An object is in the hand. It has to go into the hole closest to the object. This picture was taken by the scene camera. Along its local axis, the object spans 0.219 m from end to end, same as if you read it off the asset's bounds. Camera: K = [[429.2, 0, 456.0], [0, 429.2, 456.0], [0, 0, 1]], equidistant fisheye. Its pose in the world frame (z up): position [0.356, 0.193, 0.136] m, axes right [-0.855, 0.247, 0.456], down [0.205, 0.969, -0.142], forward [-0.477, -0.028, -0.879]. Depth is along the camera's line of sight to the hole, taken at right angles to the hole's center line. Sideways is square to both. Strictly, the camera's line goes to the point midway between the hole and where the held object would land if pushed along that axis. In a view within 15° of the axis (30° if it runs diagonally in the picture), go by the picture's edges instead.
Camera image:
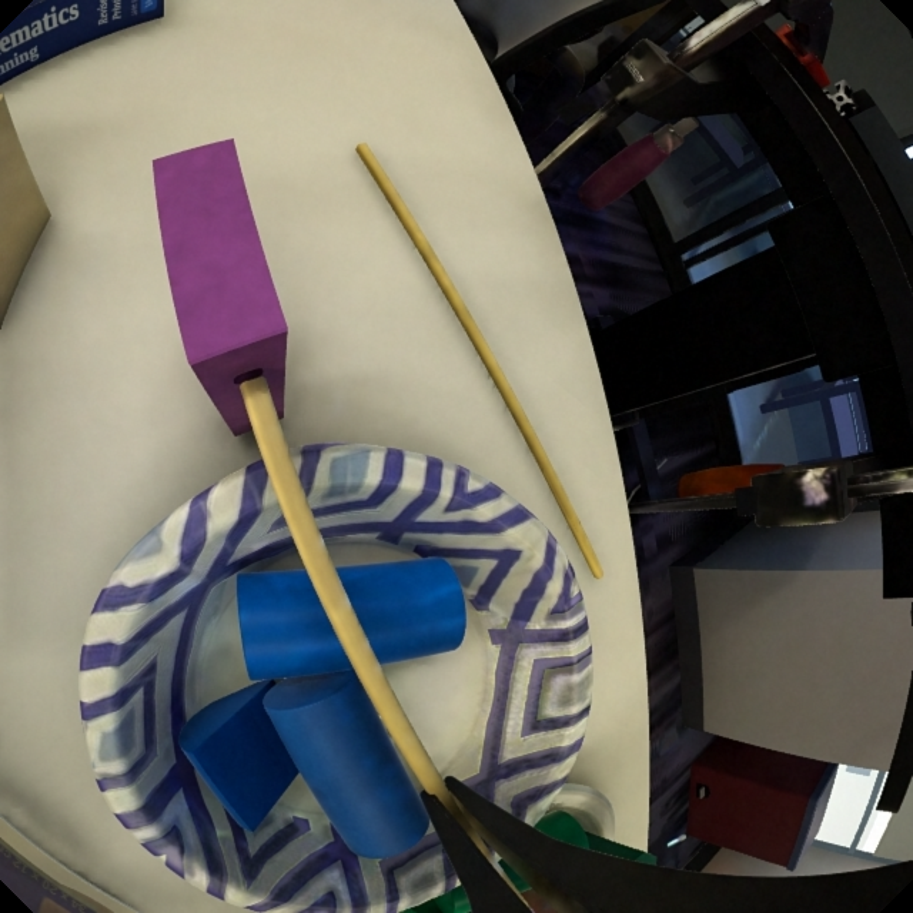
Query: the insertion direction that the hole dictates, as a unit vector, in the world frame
[0.16, -0.99, 0.00]
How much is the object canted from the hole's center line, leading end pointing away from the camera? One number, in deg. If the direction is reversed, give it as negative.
-4
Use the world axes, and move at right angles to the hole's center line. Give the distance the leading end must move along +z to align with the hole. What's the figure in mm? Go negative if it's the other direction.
-4
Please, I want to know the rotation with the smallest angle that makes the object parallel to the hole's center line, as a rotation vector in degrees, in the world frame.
[4, 1, 1]
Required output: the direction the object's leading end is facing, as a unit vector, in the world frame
[0.13, -0.99, 0.06]
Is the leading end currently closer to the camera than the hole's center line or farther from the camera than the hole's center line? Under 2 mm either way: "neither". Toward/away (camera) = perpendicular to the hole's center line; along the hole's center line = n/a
Closer
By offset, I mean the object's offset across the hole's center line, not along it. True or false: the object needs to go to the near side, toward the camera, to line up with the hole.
False
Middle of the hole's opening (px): (248, 376)
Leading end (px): (252, 381)
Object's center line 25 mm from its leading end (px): (296, 510)
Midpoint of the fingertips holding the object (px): (434, 788)
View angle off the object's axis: 77°
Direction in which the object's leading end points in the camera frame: [-0.33, -0.94, -0.09]
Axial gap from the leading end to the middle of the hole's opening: 2 mm
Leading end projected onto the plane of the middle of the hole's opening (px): (248, 370)
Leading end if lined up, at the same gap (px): (252, 387)
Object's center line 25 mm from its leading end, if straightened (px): (300, 509)
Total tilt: 4°
